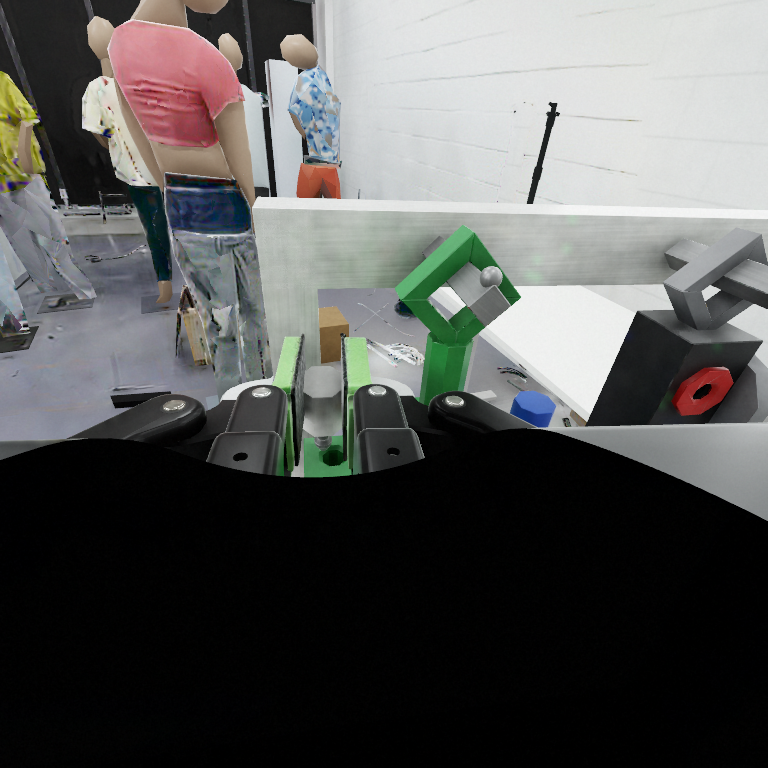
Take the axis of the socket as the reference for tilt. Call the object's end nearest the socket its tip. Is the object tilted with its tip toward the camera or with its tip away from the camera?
It's tilted 10° with its tip away from the camera.
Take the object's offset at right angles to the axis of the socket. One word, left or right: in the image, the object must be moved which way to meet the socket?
right
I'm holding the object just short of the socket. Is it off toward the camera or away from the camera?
It's off away from the camera.
